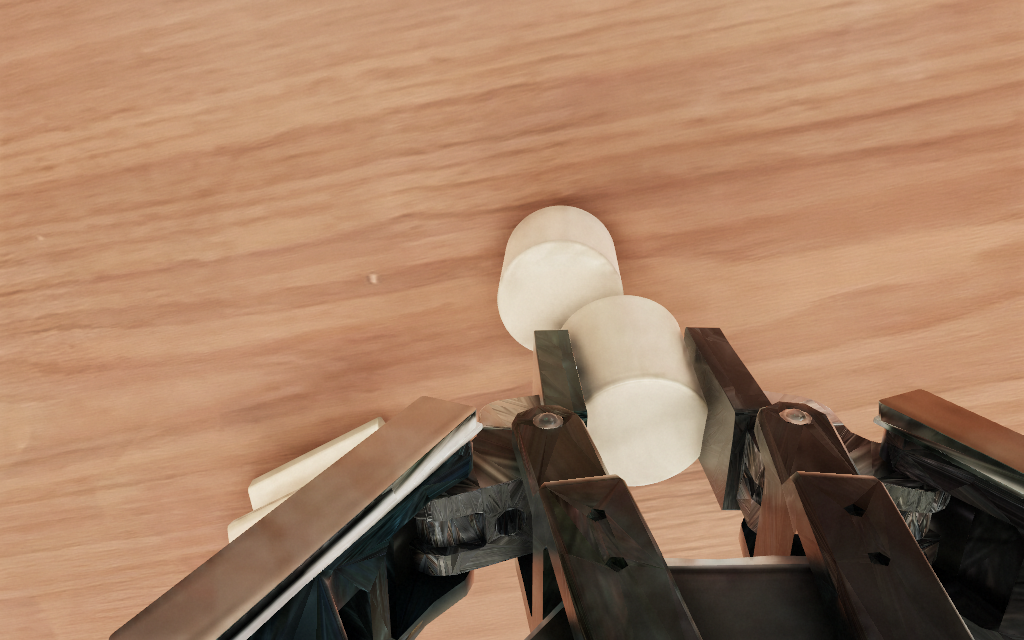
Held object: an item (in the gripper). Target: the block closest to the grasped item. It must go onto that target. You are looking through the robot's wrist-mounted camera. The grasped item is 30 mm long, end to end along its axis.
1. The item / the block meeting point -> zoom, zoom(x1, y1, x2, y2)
zoom(410, 110, 820, 520)
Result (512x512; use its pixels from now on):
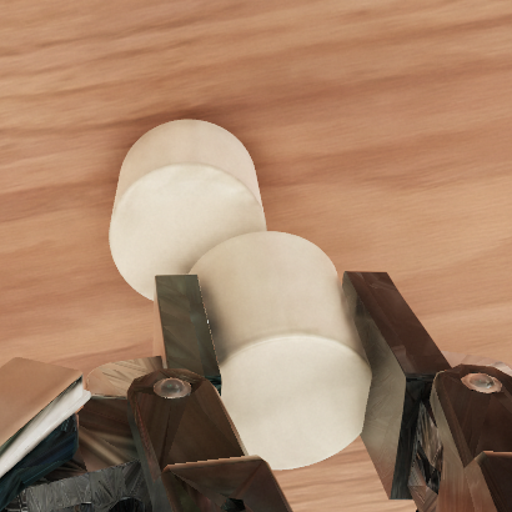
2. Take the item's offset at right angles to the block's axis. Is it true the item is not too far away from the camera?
No
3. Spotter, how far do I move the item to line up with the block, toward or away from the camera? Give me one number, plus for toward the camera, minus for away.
+11.7 mm
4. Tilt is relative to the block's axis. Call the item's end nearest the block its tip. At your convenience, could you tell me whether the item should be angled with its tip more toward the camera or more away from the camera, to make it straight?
Away
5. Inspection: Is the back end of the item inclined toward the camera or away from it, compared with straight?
The back end is inclined 10.3° away from the camera.
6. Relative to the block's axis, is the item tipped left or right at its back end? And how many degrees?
Right, 2.3°
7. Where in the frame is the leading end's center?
(259, 295)
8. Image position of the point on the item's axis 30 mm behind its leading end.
(286, 407)
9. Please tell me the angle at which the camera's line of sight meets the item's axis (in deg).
36.7°
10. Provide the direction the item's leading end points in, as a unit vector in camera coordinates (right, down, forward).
[-0.03, -0.55, 0.83]
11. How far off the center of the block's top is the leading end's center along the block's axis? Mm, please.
2.9 mm
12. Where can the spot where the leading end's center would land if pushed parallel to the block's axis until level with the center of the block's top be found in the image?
(258, 289)
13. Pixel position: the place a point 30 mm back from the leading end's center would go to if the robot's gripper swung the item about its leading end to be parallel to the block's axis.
(275, 380)
